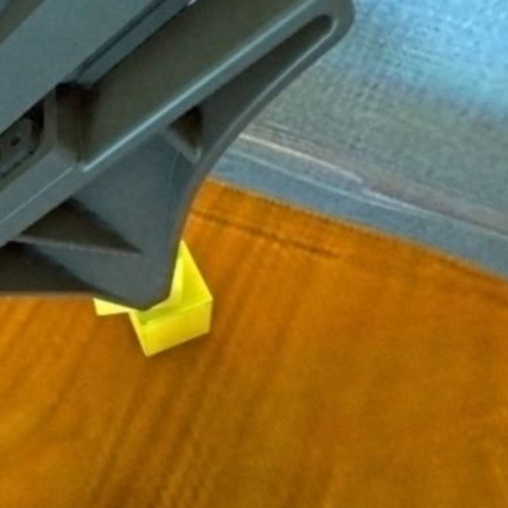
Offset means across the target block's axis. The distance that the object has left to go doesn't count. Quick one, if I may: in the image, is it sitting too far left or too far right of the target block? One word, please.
left
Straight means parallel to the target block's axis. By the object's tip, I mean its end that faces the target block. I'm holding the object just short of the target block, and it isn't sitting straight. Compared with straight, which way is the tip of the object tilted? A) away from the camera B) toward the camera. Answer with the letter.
B
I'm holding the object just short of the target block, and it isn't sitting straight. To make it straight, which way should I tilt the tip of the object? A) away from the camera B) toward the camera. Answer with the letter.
A
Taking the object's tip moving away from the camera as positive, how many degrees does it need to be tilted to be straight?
4°
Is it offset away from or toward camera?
Toward
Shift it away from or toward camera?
Away
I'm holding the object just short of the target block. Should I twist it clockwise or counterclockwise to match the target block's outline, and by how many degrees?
Counterclockwise, 15 degrees.
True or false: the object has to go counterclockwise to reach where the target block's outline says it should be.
True.
